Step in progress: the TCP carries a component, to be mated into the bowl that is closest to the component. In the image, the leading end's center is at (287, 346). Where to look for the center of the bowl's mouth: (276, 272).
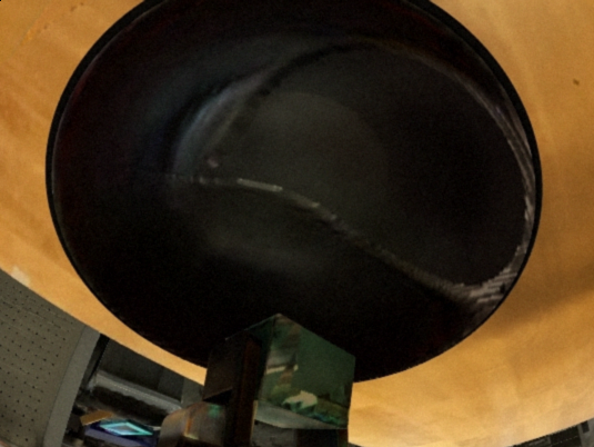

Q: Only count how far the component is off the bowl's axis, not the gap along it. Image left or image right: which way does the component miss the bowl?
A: Image right
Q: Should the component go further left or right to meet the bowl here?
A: left
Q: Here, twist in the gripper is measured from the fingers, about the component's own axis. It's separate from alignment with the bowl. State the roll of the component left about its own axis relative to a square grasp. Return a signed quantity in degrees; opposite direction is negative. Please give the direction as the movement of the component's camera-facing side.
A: 6
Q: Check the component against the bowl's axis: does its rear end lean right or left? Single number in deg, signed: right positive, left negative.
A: -6
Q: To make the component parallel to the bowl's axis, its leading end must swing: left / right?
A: Left
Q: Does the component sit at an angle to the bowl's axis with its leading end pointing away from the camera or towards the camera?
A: Towards
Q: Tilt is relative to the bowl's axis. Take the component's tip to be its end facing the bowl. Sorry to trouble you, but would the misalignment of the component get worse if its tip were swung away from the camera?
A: No
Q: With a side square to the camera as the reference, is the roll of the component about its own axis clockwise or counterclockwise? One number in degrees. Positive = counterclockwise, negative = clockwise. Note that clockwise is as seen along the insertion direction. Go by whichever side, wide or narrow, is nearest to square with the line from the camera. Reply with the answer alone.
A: -33
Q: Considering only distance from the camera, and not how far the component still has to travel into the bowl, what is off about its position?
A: It is too far from the camera
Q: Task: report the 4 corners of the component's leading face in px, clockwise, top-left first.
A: (223, 337), (279, 311), (357, 355), (292, 369)
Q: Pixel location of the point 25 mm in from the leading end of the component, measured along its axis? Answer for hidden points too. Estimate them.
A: (273, 408)
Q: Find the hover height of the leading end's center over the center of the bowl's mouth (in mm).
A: 6.4 mm
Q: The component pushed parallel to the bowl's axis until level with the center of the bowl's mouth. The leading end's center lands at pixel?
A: (288, 333)
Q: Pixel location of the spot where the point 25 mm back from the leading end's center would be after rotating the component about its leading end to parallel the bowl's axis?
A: (281, 406)
